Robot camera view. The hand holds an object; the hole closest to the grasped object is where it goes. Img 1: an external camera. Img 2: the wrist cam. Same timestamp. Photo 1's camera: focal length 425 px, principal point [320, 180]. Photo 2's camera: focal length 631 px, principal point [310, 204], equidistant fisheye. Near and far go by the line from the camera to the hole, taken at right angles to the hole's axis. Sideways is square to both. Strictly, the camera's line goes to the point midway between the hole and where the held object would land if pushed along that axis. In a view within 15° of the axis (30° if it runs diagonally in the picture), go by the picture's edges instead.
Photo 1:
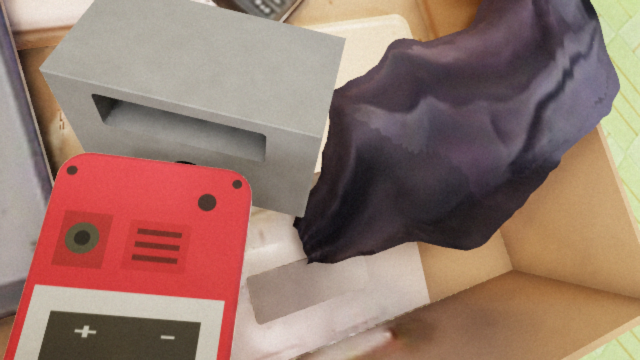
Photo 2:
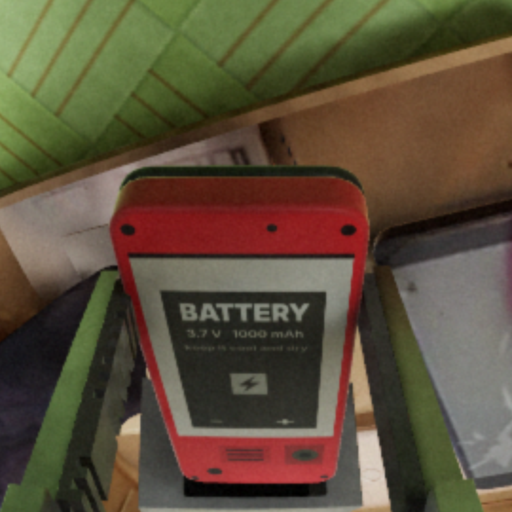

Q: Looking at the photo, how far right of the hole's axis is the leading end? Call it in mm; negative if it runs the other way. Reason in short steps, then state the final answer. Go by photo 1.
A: Leading end at [166, 167], hole at [181, 129]
Gap along the axis ≈ 11.7 mm
Pushed straight in, it lands at [182, 133]
Its miss has a component of 2.4 px right
Scale that way ≈ 3.87 px/mm
Offset = 2.4 / 3.87 = 0.6 mm
Final answer: +0.6
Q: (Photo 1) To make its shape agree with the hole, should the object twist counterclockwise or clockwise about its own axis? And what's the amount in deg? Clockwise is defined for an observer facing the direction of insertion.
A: Counterclockwise, 3°
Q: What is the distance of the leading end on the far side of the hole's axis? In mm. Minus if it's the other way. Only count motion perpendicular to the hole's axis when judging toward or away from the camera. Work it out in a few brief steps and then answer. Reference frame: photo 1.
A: Leading end at [166, 167], hole at [181, 129]
Gap along the axis ≈ 11.7 mm
Pushed straight in, it lands at [182, 133]
Its miss has a component of 3.3 px away from the camera
Scale that way ≈ 2.02 px/mm
Offset = 3.3 / 2.02 = 1.6 mm
Final answer: +1.6
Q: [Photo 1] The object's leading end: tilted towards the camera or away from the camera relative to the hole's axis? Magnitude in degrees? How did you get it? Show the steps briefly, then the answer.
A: If it were straight, the object would be seen about 62° from end-on
It's seen about 73° from end-on
Its rear end leans 73 - 62 = 11° away from the camera, so its leading end points towards the camera
Final answer: Towards, 11°
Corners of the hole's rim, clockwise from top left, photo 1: [89, 92], [266, 134], [264, 163], [104, 124]
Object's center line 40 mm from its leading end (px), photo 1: [132, 330]
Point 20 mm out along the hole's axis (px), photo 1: [152, 190]
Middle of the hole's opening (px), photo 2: [255, 478]
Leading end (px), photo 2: [259, 466]
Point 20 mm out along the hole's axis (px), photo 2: [262, 467]
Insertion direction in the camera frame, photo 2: [-0.18, 0.56, 0.81]
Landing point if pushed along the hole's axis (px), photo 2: [255, 473]
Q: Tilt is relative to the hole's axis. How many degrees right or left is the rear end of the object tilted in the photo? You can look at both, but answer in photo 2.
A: 9° left.
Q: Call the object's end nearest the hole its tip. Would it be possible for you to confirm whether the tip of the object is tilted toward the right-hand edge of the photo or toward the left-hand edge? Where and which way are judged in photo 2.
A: It is tilted toward the right-hand edge.
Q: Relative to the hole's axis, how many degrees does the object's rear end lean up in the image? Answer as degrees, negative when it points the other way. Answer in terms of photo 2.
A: +14
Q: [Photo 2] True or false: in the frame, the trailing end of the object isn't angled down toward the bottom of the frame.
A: True
